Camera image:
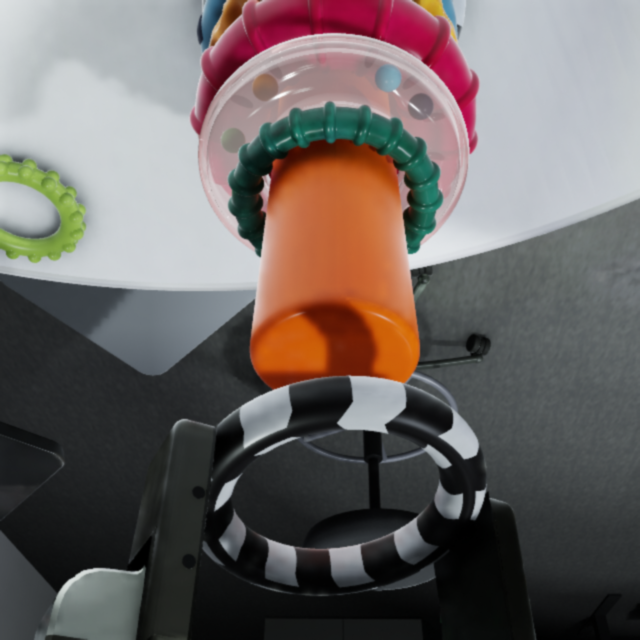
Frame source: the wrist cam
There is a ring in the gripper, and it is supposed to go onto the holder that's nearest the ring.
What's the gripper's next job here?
Tilt the ring's rear end 6.3° to the left and 11.7° away from the viewer, pivoting on its leading end. Then push it straight on.
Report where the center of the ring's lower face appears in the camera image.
(333, 475)
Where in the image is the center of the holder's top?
(334, 364)
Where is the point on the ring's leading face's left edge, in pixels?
(193, 487)
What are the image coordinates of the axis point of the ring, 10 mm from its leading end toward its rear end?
(339, 515)
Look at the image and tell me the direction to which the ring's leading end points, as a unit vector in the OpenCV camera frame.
[-0.09, -0.60, 0.80]
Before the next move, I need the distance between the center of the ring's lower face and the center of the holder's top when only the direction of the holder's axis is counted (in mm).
29.4 mm
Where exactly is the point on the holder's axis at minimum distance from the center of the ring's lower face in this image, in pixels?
(334, 476)
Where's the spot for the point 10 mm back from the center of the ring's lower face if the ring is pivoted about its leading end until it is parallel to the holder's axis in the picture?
(333, 520)
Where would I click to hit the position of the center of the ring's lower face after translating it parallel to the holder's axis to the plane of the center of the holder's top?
(333, 362)
